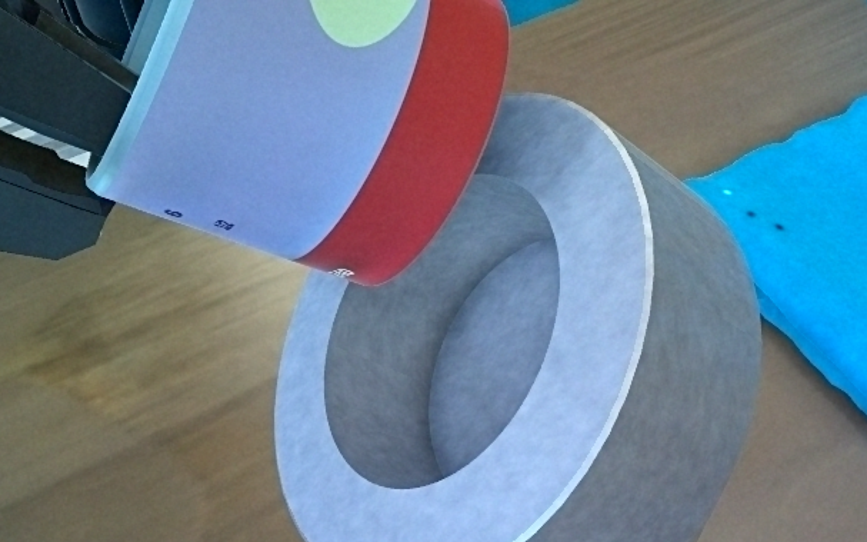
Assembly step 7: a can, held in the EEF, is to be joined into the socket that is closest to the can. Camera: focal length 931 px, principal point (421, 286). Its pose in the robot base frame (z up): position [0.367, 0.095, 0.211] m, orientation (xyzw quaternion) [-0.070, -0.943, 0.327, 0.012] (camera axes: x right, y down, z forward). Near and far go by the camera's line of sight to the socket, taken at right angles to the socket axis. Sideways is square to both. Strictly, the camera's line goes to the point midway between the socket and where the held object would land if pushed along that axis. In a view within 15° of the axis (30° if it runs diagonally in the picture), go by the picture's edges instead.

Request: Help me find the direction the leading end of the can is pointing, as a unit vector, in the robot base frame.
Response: [-0.83, 0.12, -0.54]

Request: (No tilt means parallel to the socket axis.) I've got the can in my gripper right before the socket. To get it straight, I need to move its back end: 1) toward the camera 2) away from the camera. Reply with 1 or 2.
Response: 1

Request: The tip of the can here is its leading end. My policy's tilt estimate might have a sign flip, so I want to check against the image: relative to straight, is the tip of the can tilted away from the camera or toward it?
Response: The tip is tilted toward the camera.

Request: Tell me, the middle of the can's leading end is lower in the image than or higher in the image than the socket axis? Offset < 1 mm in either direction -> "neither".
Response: higher

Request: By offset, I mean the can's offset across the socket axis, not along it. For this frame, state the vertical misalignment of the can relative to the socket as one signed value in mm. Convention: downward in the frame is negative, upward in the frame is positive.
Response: +31.7 mm

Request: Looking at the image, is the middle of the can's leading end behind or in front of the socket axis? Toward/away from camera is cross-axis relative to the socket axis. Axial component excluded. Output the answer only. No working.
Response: behind

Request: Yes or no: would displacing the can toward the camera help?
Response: Yes

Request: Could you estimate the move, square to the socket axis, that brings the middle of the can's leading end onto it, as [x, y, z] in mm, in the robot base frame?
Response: [12.2, 30.5, -12.1]

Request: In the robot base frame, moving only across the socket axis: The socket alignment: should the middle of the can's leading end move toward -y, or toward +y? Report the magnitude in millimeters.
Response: 30.5 mm +y

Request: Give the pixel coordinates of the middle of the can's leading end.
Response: (419, 139)

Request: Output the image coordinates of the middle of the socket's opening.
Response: (428, 324)

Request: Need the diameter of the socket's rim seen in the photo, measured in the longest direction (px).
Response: 333

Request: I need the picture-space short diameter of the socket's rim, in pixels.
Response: 209

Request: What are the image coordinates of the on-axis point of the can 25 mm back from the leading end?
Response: (308, 88)

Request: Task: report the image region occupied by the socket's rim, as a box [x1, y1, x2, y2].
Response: [324, 173, 559, 489]

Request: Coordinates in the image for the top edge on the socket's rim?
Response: (508, 178)

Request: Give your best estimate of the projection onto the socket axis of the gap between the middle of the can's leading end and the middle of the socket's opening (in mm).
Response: 13.1

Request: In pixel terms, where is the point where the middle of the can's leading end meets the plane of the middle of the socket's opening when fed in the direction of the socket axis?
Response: (464, 167)
